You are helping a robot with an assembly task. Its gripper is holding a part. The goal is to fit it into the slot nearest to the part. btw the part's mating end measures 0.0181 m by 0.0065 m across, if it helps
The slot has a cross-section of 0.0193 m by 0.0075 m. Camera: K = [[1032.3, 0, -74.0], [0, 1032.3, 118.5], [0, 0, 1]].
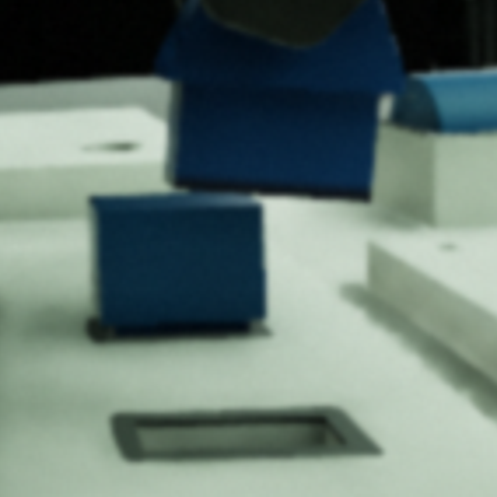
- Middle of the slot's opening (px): (236, 432)
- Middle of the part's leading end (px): (263, 191)
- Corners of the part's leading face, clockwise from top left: (163, 180), (348, 192), (371, 202), (173, 189)
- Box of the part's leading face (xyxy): [163, 180, 371, 202]
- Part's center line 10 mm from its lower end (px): (271, 88)
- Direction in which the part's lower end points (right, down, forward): [-0.05, 0.99, 0.09]
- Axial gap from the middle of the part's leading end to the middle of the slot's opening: 2.4 cm
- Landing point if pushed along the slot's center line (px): (269, 429)
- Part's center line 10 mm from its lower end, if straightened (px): (260, 88)

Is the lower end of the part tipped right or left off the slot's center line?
Left

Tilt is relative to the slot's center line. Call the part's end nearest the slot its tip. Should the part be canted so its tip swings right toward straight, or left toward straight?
Right

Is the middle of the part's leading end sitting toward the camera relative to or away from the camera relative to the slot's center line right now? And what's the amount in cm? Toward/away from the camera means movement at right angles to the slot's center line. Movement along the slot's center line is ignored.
Away, 0.1 cm

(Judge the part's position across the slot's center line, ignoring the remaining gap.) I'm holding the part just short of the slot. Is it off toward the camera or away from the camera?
It's off away from the camera.

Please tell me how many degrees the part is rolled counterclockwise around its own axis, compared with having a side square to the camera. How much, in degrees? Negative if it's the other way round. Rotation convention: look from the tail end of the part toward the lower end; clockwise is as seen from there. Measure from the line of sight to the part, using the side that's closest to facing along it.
14

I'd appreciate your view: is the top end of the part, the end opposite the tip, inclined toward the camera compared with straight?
No
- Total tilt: 6°
